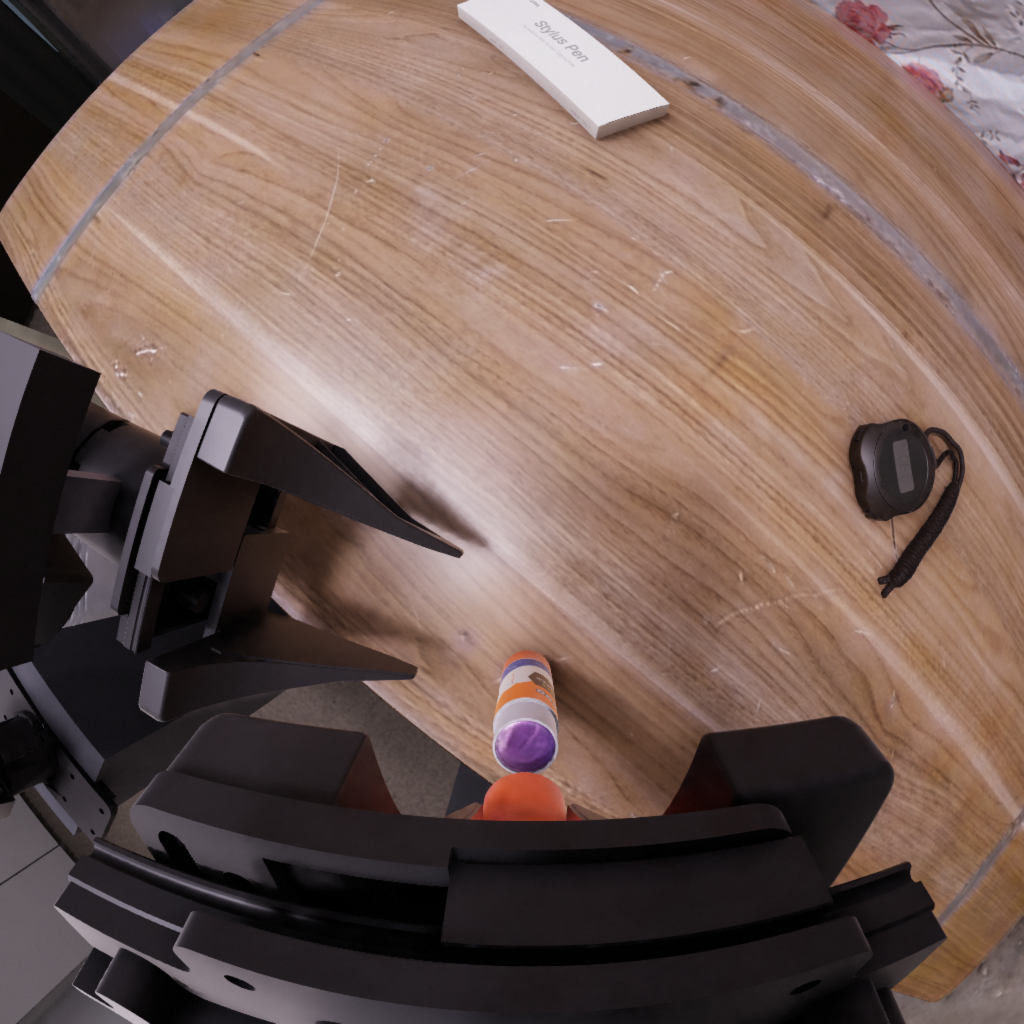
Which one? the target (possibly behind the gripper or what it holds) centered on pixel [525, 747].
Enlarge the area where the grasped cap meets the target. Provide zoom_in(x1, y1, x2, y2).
zoom_in(420, 680, 600, 860)
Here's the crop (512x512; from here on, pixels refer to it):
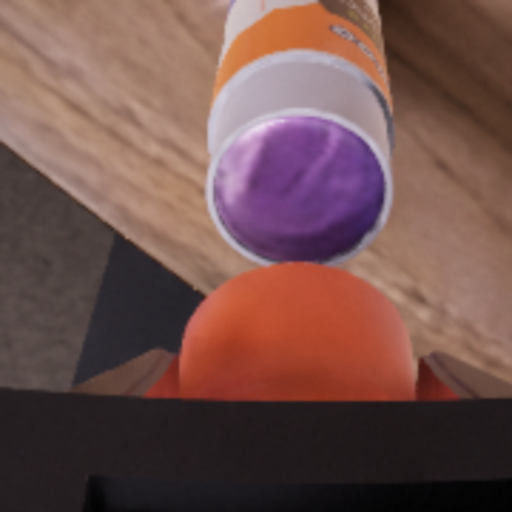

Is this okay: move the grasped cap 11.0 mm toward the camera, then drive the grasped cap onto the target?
Yes. It's already straight, so go ahead.

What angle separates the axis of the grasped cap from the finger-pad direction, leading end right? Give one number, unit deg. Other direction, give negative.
0
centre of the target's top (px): [299, 193]
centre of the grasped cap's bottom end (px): [296, 358]
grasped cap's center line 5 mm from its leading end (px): [296, 380]
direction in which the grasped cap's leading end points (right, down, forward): [0.02, 0.03, 1.00]
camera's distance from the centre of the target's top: 19.6 cm
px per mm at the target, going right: 7.7
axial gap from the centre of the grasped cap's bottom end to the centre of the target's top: 24.3 mm
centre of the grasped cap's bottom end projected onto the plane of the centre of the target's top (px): [298, 265]
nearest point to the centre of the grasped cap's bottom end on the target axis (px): [298, 281]
